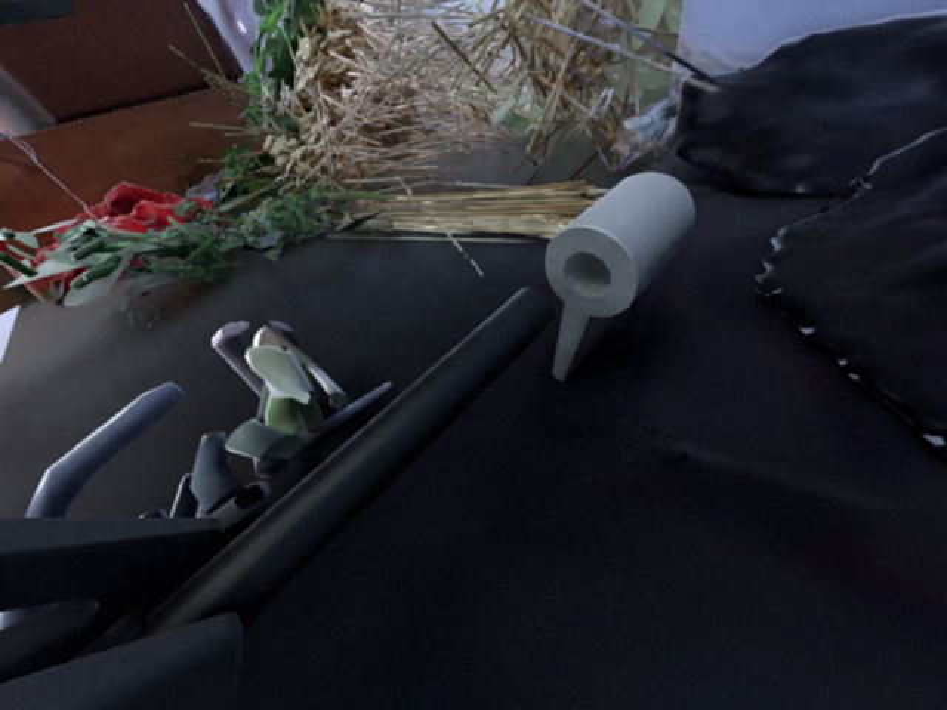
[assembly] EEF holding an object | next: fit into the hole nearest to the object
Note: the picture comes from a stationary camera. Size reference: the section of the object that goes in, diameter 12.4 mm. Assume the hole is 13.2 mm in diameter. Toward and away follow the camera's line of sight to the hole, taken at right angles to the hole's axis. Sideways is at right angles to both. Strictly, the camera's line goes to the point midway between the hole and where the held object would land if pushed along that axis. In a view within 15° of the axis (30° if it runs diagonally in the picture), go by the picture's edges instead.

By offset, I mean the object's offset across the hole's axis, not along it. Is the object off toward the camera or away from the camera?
away from the camera
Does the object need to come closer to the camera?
Yes.
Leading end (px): [536, 307]
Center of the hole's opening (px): [586, 275]
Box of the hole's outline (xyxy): [563, 252, 611, 297]
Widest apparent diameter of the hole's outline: 52 px
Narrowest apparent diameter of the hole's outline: 40 px
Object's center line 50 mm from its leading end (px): [387, 444]
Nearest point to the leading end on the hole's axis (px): [559, 301]
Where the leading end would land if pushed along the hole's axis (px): [561, 284]
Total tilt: 0°
